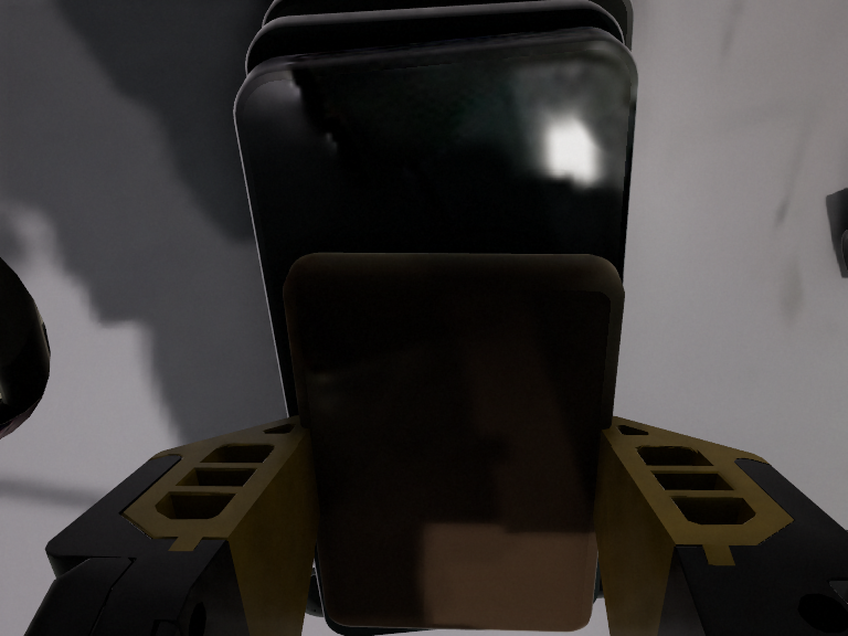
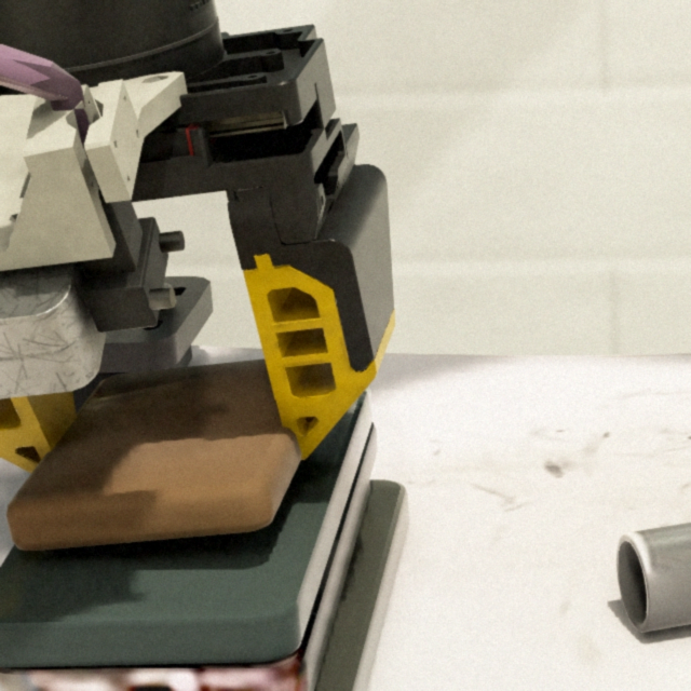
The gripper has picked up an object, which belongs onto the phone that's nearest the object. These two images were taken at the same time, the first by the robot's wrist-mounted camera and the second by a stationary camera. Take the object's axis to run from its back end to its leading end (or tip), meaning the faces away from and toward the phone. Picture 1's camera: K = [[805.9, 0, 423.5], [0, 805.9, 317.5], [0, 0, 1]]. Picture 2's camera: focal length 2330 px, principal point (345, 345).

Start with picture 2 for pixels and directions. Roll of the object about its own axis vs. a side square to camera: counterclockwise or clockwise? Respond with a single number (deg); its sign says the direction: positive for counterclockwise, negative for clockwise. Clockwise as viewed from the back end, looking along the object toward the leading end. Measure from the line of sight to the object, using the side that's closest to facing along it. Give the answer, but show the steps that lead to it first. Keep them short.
Across its leading end, its midline runs from (64, 481) to (305, 457)
Square to the camera, that would run from (60, 494) to (306, 444)
So it's rolled about 17° clockwise
Answer: -17

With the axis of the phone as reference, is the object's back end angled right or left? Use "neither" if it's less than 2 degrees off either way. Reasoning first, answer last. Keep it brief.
Leading end at (183, 469)
10 mm back along its center line: (176, 431)
If it were straight, that would be at (179, 431)
The difference has a component of 3.5 px left
At about 4.11 px/mm, that's 3.5 / 4.11 = 0.9 mm
Its back end leans asin(0.9 / 10) = 5° that way, so its leading end points right
Answer: left

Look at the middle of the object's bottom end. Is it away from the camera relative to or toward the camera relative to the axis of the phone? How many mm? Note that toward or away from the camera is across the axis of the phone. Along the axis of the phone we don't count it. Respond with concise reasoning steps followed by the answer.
Picture 2: leading end at (183, 469), phone at (190, 484)
Picture 1: leading end at (455, 444), phone at (451, 403)
Let g be the gap along the axis, d the offset away from picture 2's camera, and s the offset to the right in picture 2
s ≈ -1.4 mm
In picture 2 it looks 3.9 mm out along the axis: 0.93 g + 0.37 d = 3.9
In picture 1 it looks 8.9 mm out along the axis: 0.6 g - 0.79 d - 0.13 s = 8.9
Solving: g = 6.6 mm, d = -6.0 mm
Answer: toward, 6.0 mm

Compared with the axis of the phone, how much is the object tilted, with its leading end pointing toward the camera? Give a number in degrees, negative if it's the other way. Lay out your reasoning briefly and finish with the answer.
If it were straight, the object would be seen about 68° from end-on
It's seen about 71° from end-on
Its back end leans 71 - 68 = 3° away from the camera, so its leading end points toward the camera
Answer: 3

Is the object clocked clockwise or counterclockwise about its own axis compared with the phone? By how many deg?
clockwise, 1 degree
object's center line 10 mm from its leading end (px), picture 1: (454, 474)
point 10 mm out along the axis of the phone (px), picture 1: (455, 432)
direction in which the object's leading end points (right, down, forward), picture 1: [0.05, -0.50, 0.87]
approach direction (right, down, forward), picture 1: [-0.05, -0.51, 0.86]
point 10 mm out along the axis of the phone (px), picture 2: (187, 447)
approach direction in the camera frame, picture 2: [0.07, 0.94, 0.32]
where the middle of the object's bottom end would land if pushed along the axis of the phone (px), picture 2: (186, 494)
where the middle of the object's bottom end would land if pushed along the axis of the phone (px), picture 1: (453, 425)

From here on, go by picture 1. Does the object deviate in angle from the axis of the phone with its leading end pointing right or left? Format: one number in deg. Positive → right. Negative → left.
5

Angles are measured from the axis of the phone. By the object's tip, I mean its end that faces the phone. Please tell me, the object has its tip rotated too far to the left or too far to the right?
Too far to the right.
